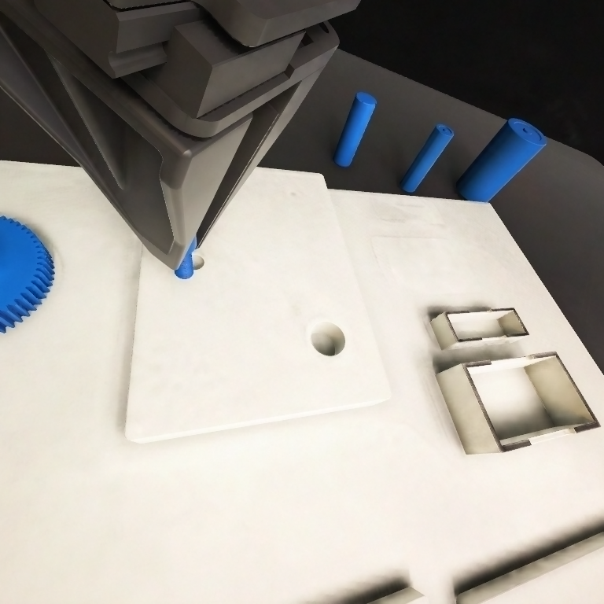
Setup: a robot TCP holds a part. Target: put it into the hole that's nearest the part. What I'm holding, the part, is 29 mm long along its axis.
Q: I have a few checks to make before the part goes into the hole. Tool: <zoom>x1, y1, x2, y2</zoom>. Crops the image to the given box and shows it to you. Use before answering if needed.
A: <zoom>130, 230, 230, 330</zoom>
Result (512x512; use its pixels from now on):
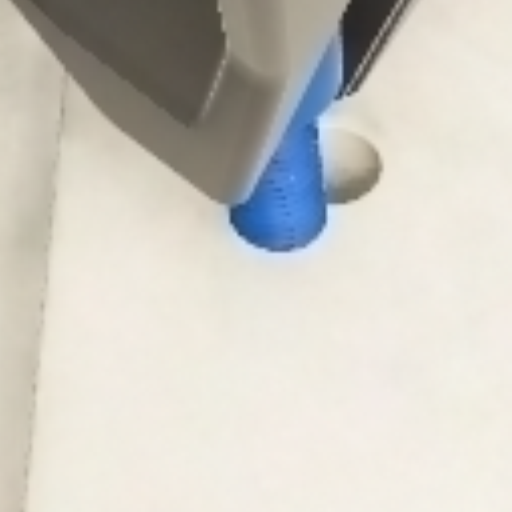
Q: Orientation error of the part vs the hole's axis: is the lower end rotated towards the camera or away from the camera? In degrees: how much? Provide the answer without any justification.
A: away, 1 degree
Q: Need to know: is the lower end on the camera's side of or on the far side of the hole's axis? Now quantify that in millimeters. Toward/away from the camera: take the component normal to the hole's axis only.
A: camera's side, 5.6 mm
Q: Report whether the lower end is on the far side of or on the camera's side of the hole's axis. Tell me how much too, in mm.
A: camera's side, 5.6 mm
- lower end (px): (279, 217)
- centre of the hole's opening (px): (330, 164)
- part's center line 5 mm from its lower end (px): (274, 185)
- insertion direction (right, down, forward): [-0.24, 0.49, 0.84]
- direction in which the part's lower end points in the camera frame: [-0.26, 0.47, 0.84]
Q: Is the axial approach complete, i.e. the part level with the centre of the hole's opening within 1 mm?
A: yes
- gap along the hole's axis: 0.3 mm
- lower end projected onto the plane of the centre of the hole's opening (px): (279, 218)
